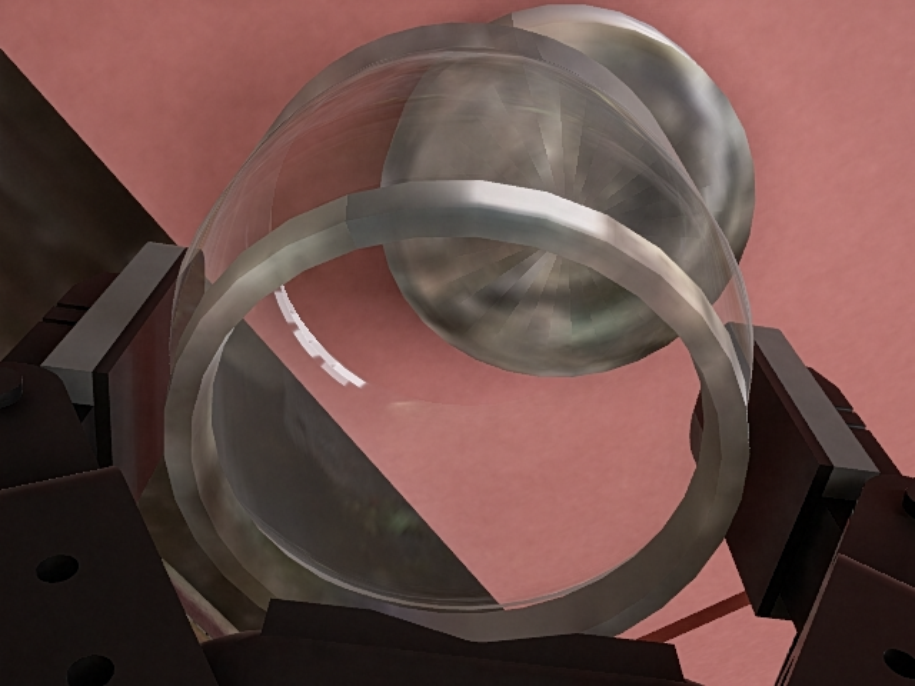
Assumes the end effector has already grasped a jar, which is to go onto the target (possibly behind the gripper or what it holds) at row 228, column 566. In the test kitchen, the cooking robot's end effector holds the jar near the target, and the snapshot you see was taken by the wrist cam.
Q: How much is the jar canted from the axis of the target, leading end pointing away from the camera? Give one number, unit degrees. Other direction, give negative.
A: -1
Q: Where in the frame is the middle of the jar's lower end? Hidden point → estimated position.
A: (465, 245)
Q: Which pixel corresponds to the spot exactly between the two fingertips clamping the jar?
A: (459, 339)
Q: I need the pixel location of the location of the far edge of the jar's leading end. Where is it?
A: (483, 412)
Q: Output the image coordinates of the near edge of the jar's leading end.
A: (442, 34)
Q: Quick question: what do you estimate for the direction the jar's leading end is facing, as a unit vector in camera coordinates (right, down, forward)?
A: [0.03, -0.51, 0.86]
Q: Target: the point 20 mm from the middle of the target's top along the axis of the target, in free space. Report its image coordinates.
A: (575, 274)
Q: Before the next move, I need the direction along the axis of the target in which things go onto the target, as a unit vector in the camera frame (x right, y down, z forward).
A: [0.03, -0.49, 0.87]
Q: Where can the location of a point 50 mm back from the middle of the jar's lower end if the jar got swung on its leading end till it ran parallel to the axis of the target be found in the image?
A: (456, 403)
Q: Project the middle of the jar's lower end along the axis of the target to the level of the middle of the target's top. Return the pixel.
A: (466, 230)
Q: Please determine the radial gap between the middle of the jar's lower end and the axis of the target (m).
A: 0.0181 m
